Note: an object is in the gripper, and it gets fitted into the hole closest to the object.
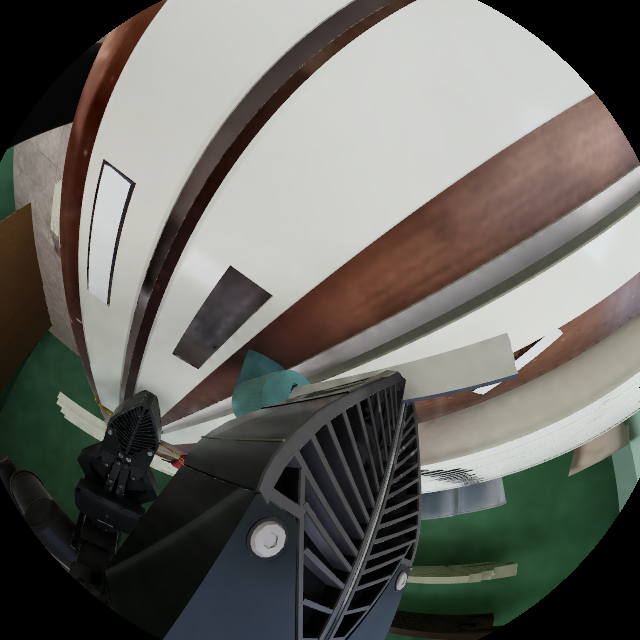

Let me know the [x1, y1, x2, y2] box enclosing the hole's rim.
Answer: [282, 382, 297, 418]
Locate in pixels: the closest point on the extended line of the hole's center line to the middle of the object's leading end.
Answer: (297, 399)
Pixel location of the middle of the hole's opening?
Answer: (290, 400)
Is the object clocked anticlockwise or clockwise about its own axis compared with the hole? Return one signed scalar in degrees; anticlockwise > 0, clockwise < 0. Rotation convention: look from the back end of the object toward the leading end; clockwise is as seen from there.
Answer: -21
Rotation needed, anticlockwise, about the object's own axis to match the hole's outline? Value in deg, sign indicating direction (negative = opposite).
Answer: 21
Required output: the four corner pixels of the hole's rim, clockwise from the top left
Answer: (293, 382), (297, 384), (287, 418), (282, 416)
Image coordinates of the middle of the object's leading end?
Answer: (286, 400)
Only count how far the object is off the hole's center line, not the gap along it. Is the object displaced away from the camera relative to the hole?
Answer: No
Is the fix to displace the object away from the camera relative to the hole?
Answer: Yes
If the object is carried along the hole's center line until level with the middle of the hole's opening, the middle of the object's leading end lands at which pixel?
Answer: (279, 401)
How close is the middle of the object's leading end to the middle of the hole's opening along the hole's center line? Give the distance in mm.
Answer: 5 mm
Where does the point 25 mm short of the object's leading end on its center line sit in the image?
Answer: (337, 394)
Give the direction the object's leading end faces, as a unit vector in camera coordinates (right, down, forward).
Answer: [-0.72, 0.31, 0.63]
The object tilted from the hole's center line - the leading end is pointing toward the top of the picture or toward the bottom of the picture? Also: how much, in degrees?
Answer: 0°
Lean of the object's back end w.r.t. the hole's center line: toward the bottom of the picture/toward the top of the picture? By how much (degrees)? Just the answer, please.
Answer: 0°
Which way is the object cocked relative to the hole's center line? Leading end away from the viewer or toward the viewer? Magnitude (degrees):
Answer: 8° toward
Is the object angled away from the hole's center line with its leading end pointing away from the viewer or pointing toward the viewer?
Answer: Toward
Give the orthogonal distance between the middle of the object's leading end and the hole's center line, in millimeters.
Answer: 5
